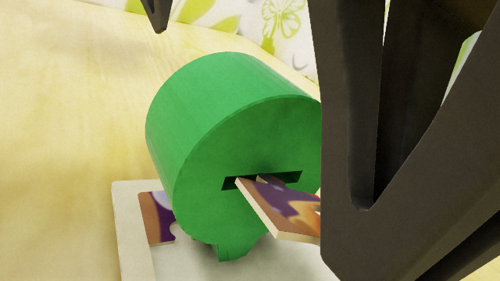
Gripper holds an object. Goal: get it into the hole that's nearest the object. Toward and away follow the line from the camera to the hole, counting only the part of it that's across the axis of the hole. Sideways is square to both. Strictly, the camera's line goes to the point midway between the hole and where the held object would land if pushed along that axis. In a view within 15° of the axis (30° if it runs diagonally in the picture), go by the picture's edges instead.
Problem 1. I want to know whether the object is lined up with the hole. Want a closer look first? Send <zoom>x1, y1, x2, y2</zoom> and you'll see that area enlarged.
<zoom>190, 91, 380, 281</zoom>
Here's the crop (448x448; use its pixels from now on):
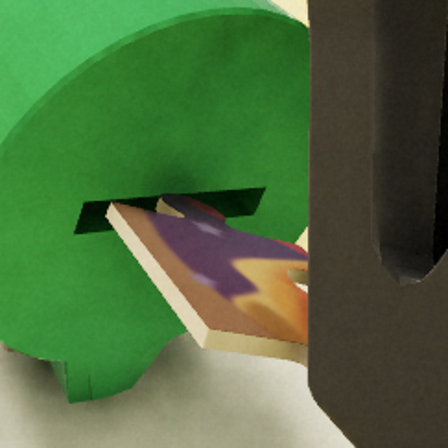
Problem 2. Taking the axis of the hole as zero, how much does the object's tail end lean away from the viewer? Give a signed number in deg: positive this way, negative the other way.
-20.1
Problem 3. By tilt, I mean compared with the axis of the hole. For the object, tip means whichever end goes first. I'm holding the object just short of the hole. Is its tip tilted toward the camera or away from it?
Away from the camera.
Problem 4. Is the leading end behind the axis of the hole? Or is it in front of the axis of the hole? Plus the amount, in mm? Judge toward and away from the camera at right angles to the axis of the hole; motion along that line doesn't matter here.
3.3 mm in front
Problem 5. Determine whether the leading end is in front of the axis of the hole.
yes
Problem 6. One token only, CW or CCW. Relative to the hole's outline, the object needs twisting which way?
CCW
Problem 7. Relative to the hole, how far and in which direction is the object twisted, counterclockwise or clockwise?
It's twisted 10.6° clockwise.
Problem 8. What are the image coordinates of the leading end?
(177, 200)
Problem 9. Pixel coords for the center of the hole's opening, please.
(177, 209)
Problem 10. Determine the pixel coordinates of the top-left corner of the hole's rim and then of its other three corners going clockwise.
(83, 202), (266, 186), (253, 215), (73, 234)
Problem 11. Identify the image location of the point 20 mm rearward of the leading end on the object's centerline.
(240, 263)
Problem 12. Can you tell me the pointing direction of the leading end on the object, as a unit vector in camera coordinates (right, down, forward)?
[-0.33, -0.27, 0.90]
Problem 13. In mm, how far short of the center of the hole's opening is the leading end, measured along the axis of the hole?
1.5 mm
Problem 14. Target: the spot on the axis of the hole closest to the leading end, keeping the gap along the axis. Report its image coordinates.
(181, 215)
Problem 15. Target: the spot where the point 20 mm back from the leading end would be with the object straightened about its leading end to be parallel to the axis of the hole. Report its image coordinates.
(256, 299)
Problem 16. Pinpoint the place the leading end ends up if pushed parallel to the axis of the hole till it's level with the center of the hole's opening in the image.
(172, 194)
